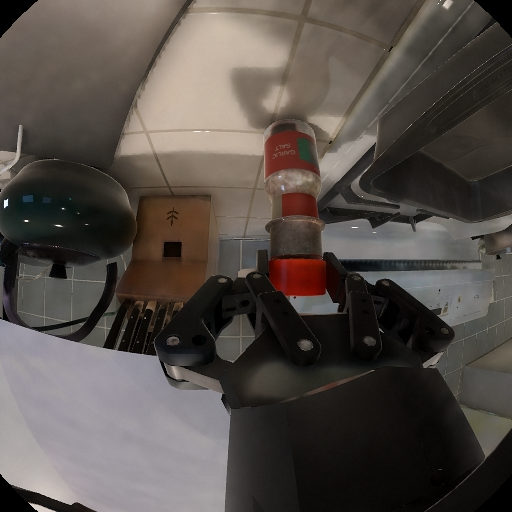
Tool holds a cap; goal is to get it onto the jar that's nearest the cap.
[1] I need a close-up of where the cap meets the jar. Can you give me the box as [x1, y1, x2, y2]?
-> [250, 210, 350, 310]
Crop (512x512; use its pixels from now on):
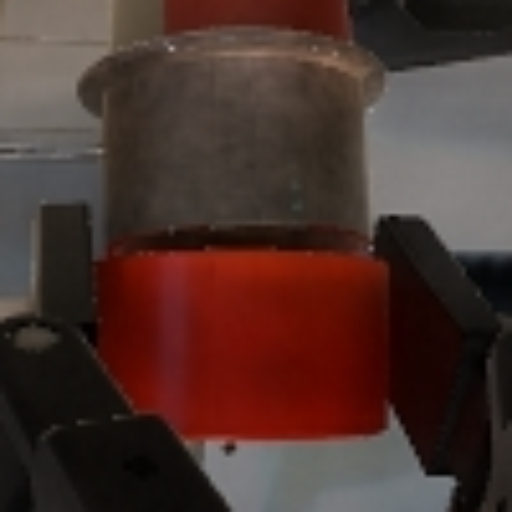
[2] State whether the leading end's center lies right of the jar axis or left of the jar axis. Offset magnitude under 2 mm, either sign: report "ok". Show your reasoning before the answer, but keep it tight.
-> Leading end at (236,265), jar at (239,249)
Gap along the axis ≈ 1.9 mm
Pushed straight on, it lands at (236,252)
Its miss has a component of 2.9 px left
Scale that way ≈ 7.12 px/mm
Offset = 2.9 / 7.12 = 0.4 mm
Answer: ok
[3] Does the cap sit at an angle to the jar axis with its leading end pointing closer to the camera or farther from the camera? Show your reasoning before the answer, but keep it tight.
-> If it were straight, the cap would be seen about 81° from end-on
It's seen about 85° from end-on
Its tail end leans 85 - 81 = 4° farther from the camera, so its leading end points closer to the camera
Answer: Closer
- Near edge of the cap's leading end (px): (235,249)
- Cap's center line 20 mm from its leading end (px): (235,408)
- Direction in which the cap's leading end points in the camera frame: [0.02, -0.99, 0.12]
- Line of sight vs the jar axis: 80°
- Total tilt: 4°
